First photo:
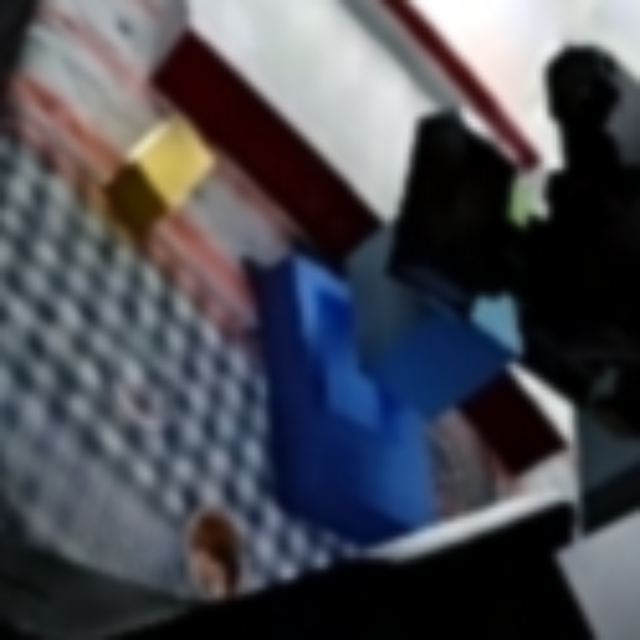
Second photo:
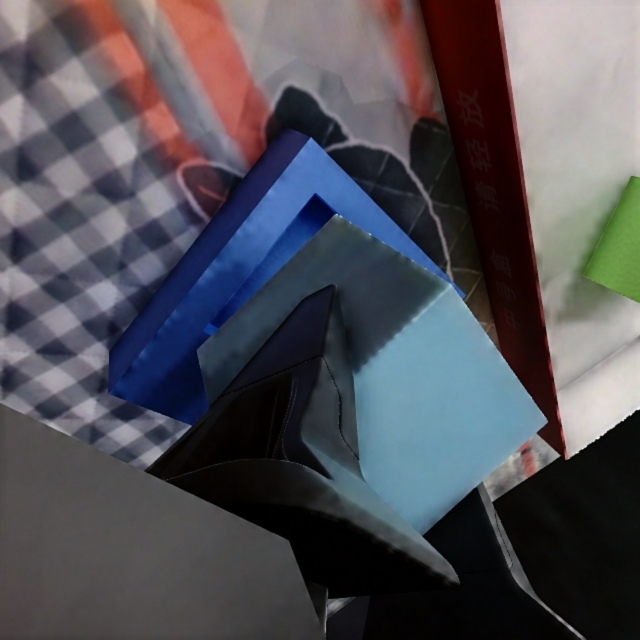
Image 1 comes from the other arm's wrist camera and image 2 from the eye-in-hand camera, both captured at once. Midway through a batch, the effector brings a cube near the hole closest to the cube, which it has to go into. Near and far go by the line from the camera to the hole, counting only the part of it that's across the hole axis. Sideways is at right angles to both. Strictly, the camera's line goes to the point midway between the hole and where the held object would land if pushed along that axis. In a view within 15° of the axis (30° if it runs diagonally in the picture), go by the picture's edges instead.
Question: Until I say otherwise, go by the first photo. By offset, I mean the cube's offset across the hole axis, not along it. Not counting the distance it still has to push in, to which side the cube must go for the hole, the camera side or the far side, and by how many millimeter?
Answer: To the far side, 7.9 mm.
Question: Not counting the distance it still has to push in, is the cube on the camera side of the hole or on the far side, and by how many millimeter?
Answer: On the camera side, 7.9 mm.
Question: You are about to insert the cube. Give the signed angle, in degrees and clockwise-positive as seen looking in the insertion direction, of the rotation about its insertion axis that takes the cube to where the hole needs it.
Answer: -7°
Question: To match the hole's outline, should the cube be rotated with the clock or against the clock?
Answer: against
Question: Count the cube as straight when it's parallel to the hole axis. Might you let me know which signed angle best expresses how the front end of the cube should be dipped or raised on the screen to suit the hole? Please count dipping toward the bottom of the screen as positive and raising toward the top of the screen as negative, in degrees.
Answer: -3°
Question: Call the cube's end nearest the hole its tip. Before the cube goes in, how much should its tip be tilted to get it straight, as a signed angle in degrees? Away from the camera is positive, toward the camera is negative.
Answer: -2°
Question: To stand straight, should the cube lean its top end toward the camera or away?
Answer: away
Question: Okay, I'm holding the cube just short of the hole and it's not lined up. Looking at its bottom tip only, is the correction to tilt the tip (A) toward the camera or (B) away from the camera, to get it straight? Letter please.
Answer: A
